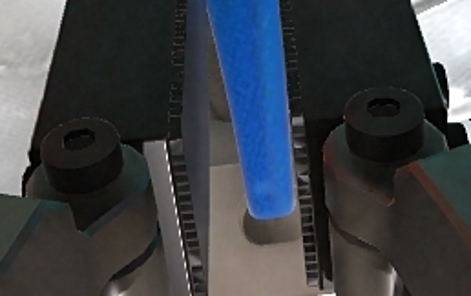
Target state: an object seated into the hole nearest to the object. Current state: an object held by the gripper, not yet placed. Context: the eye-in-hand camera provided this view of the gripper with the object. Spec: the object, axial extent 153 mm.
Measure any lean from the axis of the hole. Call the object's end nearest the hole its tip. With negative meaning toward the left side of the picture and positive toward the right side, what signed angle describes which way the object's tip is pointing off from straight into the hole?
+3.1°
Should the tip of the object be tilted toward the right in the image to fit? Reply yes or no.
no
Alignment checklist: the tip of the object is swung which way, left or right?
right
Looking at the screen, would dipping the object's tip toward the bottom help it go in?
No
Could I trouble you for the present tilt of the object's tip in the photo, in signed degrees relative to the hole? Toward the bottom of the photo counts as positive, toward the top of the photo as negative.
+25.9°
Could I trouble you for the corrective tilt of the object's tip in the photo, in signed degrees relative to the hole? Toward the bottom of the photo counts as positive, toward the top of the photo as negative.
-25.9°
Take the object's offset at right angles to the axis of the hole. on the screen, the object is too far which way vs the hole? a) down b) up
a
